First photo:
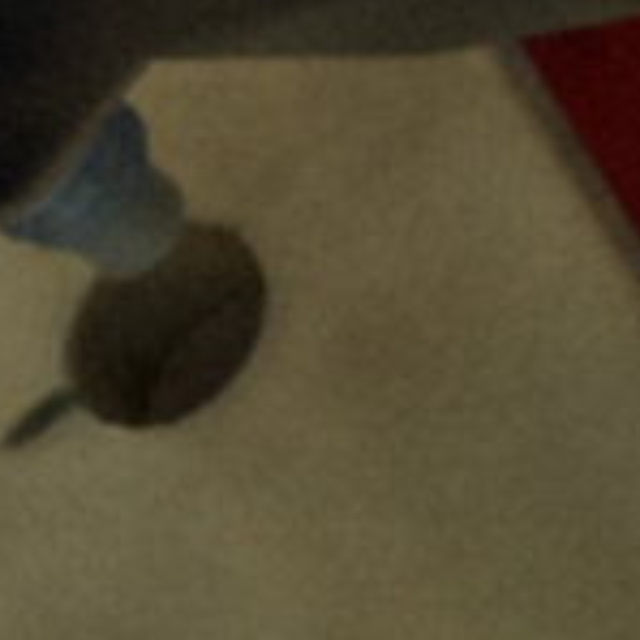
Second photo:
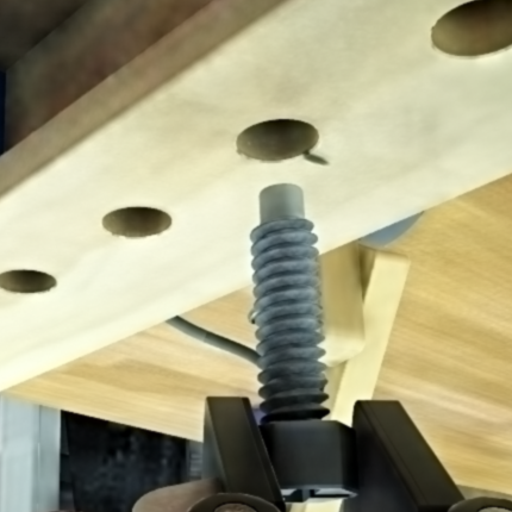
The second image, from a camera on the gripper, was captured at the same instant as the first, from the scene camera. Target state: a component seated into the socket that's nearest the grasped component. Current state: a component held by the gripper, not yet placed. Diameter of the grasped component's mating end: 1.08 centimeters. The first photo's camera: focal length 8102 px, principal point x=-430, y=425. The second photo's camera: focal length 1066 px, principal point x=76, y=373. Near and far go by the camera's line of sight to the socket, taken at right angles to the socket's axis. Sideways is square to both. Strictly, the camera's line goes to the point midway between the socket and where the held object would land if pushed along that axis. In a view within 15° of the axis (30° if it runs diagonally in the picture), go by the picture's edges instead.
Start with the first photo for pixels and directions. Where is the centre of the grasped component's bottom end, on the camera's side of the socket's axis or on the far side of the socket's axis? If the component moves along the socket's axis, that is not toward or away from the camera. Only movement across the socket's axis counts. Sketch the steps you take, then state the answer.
The first photo: leading end at x=139, y=229, socket at x=164, y=324
The second photo: leading end at x=280, y=191, socket at x=277, y=141
Let g be the gap along the axis, d the offset away from the first photo's camera, and s the offset downward in the first photo
s ≈ -3.3 mm
In the first photo it looks 5.0 mm out along the axis: 0.68 g + 0.74 d = 5.0
In the second photo it looks 0.1 mm across the axis (right is positive): -0.57 d + 0.82 s = 0.1
Solving: g = 12.7 mm, d = -4.9 mm
=> camera's side
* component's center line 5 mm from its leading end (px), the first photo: x=93, y=191
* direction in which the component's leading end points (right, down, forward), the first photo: [0.61, 0.44, 0.66]
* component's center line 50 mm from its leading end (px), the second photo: x=299, y=488
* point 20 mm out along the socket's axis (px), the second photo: x=283, y=245
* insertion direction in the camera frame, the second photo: [0.01, -0.95, 0.31]
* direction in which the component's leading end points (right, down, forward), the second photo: [-0.01, -0.97, 0.25]
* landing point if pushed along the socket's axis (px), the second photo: x=276, y=124
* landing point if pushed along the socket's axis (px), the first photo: x=243, y=324
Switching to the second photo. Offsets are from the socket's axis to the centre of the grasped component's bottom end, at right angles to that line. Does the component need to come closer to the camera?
No.
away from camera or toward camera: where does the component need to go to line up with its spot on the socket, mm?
away from camera, 5.9 mm
